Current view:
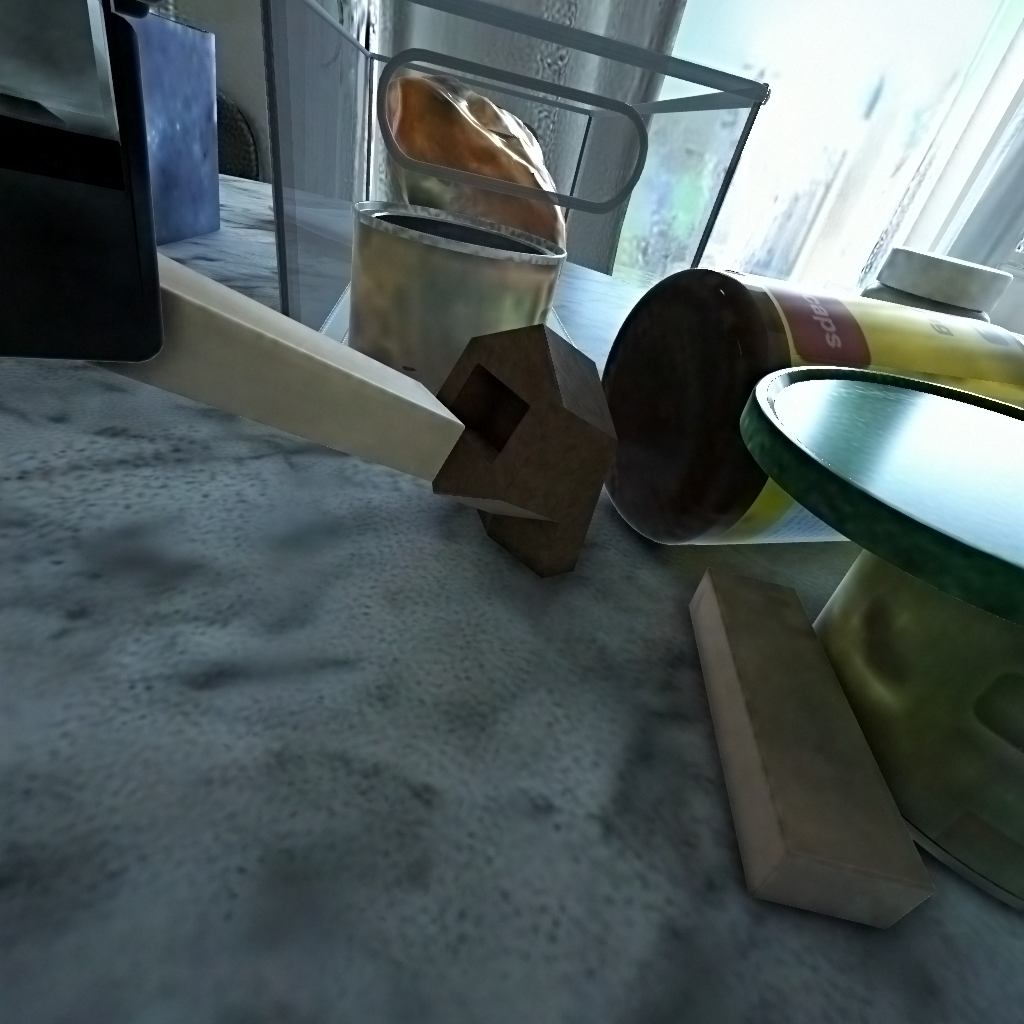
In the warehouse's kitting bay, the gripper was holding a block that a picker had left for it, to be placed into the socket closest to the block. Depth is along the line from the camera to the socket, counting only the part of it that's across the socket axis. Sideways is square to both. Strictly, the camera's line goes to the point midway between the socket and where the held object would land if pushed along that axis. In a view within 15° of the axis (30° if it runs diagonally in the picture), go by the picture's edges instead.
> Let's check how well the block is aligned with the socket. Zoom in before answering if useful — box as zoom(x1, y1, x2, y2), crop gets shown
zoom(30, 140, 630, 740)
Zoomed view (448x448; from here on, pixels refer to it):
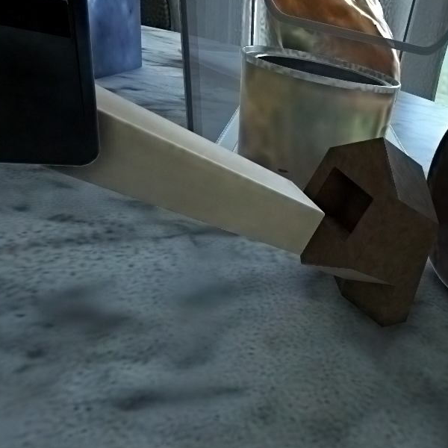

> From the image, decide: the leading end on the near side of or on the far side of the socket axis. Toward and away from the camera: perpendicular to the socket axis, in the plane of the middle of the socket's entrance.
Near side

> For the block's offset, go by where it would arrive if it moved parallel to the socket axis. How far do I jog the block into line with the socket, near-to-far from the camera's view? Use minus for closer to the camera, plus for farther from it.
+4.4 mm

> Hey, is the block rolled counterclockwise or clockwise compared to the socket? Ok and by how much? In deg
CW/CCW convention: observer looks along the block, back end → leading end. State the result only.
1° counterclockwise

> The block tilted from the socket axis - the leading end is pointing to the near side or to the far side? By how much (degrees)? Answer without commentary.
0°

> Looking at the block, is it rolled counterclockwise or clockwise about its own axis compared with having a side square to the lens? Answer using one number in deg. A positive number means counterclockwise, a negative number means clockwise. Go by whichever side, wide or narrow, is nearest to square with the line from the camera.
-14

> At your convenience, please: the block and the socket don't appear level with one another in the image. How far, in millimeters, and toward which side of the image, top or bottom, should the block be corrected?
Toward the top, 10.1 mm

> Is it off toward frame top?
No

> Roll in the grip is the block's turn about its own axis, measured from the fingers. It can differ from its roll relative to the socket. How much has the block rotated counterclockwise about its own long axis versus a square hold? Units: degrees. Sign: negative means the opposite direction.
2
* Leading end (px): [296, 216]
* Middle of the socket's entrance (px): [339, 202]
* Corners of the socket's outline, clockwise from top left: [334, 165], [373, 198], [344, 243], [309, 206]
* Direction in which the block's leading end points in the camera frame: [0.68, 0.23, 0.70]
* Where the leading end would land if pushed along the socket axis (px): [333, 233]
